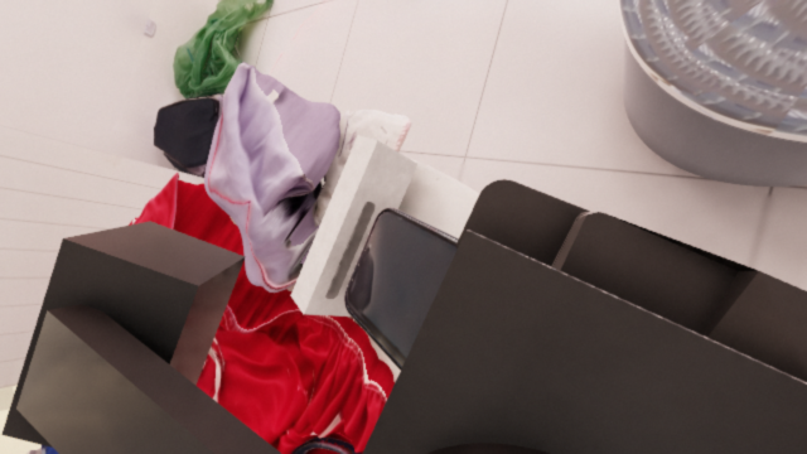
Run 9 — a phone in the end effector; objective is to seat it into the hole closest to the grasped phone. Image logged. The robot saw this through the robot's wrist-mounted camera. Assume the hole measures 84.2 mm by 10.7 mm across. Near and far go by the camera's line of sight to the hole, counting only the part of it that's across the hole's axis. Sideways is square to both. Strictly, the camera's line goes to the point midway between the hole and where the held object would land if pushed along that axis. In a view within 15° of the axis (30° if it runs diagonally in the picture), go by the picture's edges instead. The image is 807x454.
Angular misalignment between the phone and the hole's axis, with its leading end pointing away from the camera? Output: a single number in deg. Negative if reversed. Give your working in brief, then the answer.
If it were straight, the phone would be seen about 41° from end-on
It's seen about 41° from end-on
Its tail end leans 41 - 41 = 0°
So: 0
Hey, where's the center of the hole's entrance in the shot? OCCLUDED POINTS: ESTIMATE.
(350, 251)
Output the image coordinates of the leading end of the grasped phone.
(363, 254)
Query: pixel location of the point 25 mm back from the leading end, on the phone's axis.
(382, 269)
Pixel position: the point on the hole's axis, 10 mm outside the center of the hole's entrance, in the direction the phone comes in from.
(356, 256)
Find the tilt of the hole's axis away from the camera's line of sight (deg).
38
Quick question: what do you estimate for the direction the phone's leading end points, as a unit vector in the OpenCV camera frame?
[-0.61, -0.33, 0.71]
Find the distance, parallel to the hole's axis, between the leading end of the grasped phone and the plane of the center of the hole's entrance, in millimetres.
17.3 mm
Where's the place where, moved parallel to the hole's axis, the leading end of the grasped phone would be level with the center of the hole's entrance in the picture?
(352, 245)
